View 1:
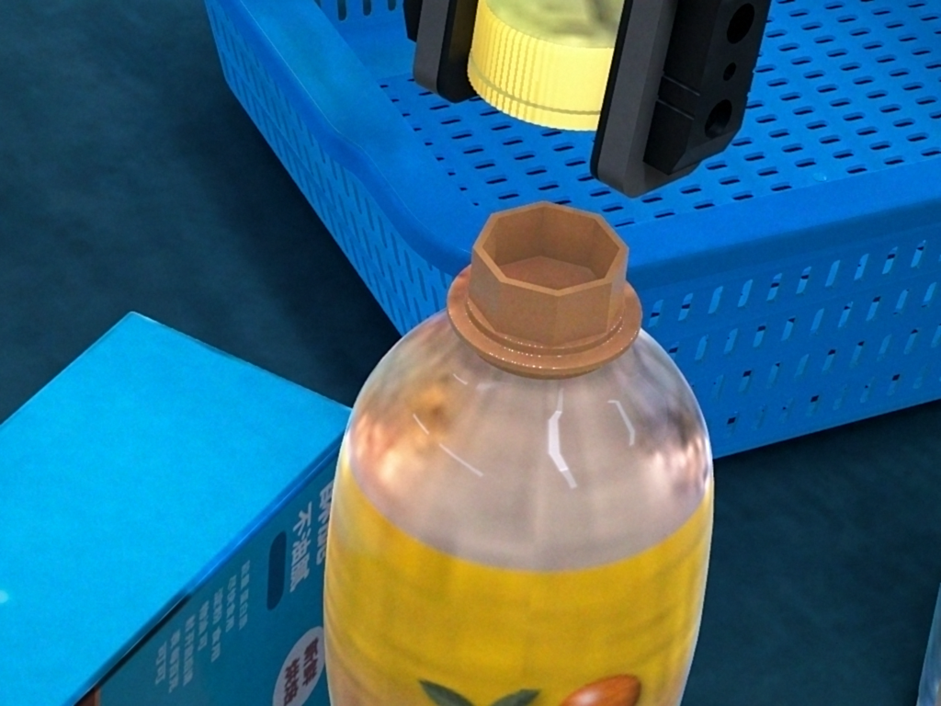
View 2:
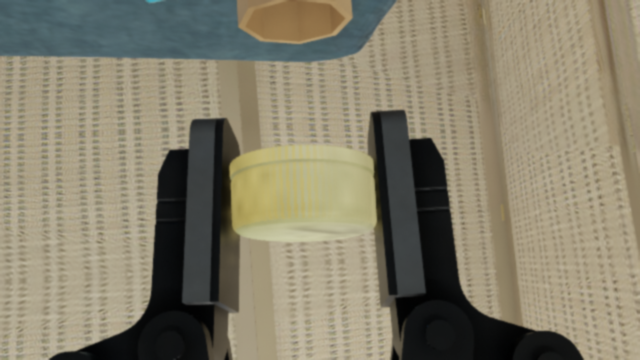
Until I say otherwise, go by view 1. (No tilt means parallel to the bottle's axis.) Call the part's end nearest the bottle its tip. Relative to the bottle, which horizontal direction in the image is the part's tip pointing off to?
Left
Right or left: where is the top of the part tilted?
right
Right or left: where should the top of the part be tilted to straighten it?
left
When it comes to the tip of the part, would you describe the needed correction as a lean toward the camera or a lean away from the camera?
Away
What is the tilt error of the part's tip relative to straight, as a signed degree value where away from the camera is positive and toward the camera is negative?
-5.2°
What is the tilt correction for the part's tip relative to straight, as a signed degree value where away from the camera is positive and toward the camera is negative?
+5.2°
